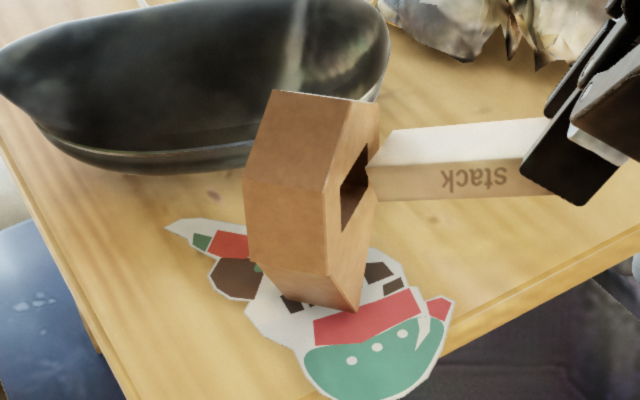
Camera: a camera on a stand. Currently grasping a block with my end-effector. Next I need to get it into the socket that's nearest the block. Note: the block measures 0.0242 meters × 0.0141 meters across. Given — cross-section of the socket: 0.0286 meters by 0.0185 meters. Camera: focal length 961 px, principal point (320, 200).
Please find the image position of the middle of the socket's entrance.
(354, 186)

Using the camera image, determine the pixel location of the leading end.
(385, 165)

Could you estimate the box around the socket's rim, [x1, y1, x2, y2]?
[339, 141, 368, 234]

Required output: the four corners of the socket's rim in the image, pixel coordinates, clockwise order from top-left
(367, 141), (368, 186), (341, 234), (339, 187)

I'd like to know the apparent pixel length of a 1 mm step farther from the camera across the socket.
0.8

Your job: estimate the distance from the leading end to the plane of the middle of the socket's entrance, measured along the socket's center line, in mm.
6.0 mm

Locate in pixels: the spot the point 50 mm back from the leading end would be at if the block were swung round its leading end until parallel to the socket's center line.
(532, 189)

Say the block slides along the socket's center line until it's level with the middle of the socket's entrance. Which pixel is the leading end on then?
(368, 163)

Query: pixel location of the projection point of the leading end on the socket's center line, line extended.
(371, 189)

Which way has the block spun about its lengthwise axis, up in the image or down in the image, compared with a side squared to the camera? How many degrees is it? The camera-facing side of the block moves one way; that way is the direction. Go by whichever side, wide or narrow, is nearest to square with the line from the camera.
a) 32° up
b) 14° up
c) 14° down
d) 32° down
d

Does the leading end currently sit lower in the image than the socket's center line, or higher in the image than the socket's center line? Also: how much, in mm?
Higher, 8.7 mm

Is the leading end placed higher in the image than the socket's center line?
Yes

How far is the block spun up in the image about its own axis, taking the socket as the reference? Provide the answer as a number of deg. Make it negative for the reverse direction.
-2

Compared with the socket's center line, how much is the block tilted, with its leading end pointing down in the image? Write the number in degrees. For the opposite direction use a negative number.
11

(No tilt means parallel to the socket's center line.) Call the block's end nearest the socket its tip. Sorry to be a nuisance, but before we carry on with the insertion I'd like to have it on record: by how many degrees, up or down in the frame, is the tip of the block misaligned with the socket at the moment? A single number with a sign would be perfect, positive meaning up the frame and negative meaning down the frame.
-11°

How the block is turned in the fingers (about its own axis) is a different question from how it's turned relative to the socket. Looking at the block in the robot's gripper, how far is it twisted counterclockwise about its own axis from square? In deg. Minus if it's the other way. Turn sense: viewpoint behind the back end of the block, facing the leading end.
-6

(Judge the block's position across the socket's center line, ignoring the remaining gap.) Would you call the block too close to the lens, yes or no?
No

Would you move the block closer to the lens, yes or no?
Yes

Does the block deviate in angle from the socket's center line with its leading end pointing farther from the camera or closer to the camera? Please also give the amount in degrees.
Farther, 17°

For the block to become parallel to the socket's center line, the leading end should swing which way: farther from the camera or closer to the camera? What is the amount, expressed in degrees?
Closer, 17°
